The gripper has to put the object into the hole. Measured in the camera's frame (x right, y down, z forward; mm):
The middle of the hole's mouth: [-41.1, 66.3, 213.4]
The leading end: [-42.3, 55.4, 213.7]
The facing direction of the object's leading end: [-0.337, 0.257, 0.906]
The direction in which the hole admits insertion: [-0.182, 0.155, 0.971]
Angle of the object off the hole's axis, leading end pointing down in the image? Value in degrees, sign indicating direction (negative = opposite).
6
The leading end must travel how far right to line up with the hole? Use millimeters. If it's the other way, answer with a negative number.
1
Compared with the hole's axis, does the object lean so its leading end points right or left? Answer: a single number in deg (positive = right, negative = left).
-9
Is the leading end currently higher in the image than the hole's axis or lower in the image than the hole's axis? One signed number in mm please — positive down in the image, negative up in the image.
-11
